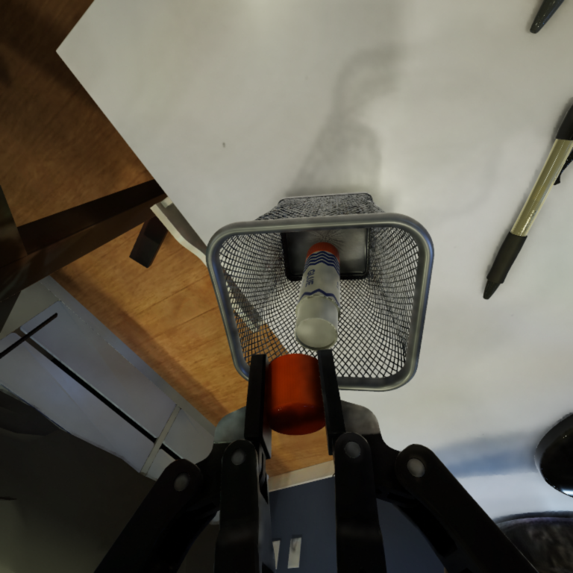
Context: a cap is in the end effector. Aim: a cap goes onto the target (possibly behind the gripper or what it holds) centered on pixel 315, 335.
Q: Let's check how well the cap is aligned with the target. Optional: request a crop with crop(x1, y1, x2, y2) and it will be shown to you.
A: crop(200, 270, 370, 440)
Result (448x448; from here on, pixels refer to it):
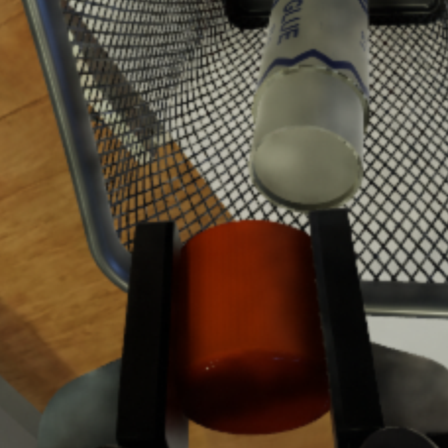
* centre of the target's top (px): x=305, y=171
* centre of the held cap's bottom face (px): x=250, y=265
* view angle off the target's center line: 40 degrees
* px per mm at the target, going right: 4.9
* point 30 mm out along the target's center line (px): x=293, y=285
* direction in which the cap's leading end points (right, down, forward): [-0.02, -0.64, 0.77]
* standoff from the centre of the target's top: 24 mm
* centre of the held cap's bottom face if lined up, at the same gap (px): x=296, y=261
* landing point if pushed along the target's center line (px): x=264, y=176
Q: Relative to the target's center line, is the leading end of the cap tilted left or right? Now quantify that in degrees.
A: left, 10 degrees
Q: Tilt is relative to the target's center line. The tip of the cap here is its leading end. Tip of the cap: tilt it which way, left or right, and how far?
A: 10° to the right
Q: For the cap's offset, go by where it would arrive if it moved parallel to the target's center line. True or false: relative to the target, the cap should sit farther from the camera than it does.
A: False
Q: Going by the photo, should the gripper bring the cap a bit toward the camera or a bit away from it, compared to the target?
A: A bit toward the camera, 3 mm.
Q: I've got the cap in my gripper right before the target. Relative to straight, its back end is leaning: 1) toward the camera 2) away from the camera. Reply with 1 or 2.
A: 2
